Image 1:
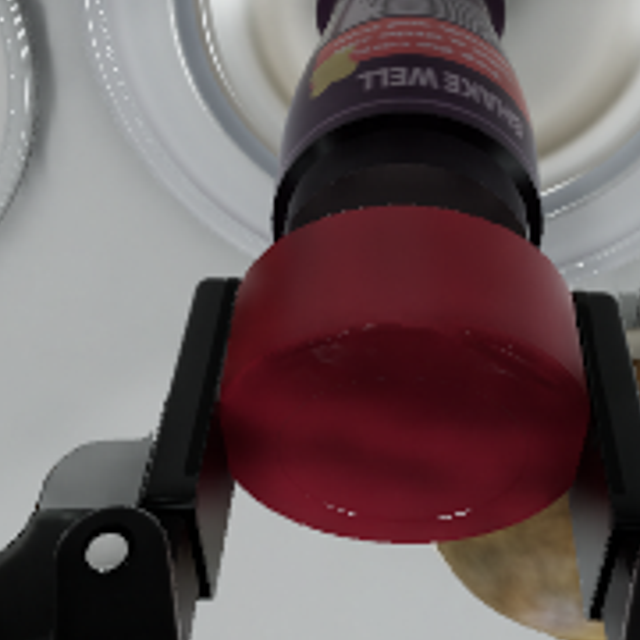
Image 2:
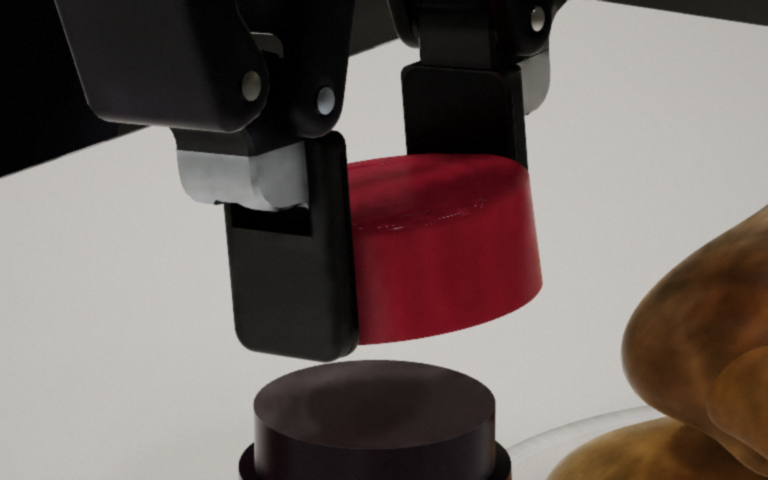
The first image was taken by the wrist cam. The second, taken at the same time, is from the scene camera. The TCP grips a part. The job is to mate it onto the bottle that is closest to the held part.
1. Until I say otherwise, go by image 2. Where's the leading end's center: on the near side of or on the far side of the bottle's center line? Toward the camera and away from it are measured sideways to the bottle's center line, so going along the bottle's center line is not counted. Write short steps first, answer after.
Image 2: leading end at (398, 302), bottle at (374, 402)
Image 1: leading end at (402, 327), bottle at (405, 271)
Let g be the gap along the axis, d the offset away from image 2's camera, and s the offset to the right in image 2
s ≈ 4.3 mm
In image 2 it looks 17.0 mm out along the axis: 0.93 g + 0.37 d = 17.0
In image 1 it looks -0.3 mm across the axis (right is positive): -0.81 d - 0.58 s = -0.3
Solving: g = 19.4 mm, d = -2.7 mm
Answer: Near side
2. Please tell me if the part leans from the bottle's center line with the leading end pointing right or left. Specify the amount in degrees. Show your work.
Leading end at (398, 302)
20 mm back along its center line: (382, 189)
If it were straight, that would be at (398, 190)
The difference has a component of 15.2 px left
At about 5.93 px/mm, that's 15.2 / 5.93 = 2.6 mm
Its tail end leans asin(2.6 / 20) = 7° that way, so its leading end points right
Answer: Right, 7°
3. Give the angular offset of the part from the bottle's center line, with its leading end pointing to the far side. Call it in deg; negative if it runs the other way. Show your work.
If it were straight, the part would be seen about 70° from end-on
It's seen about 75° from end-on
Its tail end leans 75 - 70 = 5° to the far side, so its leading end points to the near side
Answer: -5
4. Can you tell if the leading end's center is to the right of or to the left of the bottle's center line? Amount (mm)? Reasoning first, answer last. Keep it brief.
Leading end at (398, 302), bottle at (374, 402)
Gap along the axis ≈ 19.3 mm
Pushed straight on, it lands at (399, 408)
Its miss has a component of 24.7 px right
Scale that way ≈ 5.78 px/mm
Offset = 24.7 / 5.78 = 4.3 mm
Answer: Right, 4.3 mm
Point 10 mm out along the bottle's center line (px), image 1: (405, 311)
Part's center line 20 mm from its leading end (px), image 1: (402, 448)
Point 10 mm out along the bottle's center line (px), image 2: (374, 348)
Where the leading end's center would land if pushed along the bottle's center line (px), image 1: (404, 247)
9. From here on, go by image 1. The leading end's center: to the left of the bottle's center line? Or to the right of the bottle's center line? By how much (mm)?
Left, 0.3 mm
